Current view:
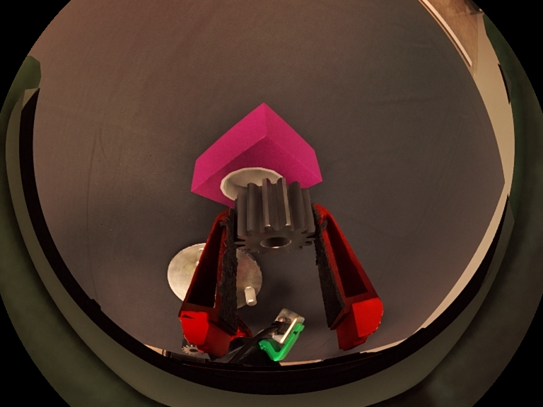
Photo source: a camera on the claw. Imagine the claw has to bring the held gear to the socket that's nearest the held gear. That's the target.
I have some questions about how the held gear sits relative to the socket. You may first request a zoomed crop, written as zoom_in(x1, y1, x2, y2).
zoom_in(170, 40, 430, 300)
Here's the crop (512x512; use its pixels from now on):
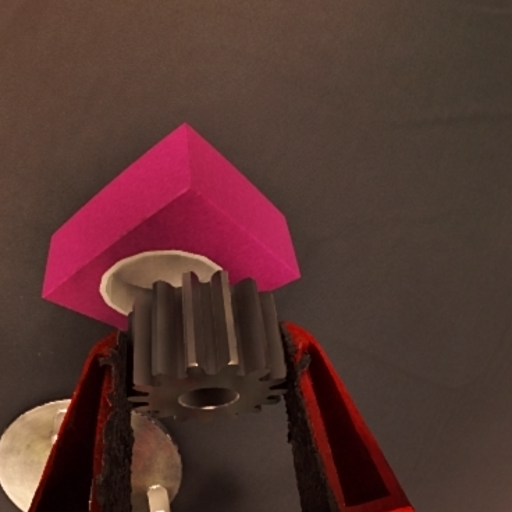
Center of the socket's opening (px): [164, 290]
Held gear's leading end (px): [202, 315]
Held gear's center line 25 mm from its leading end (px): [208, 397]
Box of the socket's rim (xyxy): [105, 254, 222, 318]
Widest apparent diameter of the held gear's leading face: 147 px
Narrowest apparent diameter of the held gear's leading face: 80 px
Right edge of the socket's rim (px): [222, 286]
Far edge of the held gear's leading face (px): [201, 349]
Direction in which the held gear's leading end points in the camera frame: [-0.06, -0.85, 0.53]
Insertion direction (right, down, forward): [-0.08, -0.88, 0.47]
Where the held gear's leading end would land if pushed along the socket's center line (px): [195, 239]
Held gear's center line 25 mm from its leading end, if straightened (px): [210, 399]
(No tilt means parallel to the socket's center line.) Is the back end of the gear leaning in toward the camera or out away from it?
toward
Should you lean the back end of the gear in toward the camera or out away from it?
away
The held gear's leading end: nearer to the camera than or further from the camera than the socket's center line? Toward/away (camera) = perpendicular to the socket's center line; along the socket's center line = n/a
Nearer
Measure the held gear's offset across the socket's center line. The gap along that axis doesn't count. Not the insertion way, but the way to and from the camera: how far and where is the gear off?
29.5 mm too close to the camera
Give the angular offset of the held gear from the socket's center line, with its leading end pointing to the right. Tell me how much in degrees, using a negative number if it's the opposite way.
1
